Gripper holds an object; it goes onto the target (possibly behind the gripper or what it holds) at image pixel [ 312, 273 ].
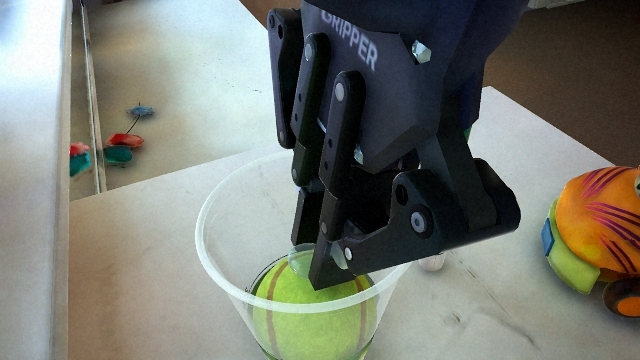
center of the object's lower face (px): (308, 264)
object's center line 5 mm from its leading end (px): (310, 257)
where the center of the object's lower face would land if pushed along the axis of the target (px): (308, 273)
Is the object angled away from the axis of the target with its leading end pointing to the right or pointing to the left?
left
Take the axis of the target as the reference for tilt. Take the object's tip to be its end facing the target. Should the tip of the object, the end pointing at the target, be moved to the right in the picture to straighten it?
Yes
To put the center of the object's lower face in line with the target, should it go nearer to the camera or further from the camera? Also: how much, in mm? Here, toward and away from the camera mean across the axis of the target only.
0 mm
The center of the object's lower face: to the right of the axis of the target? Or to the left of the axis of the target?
left
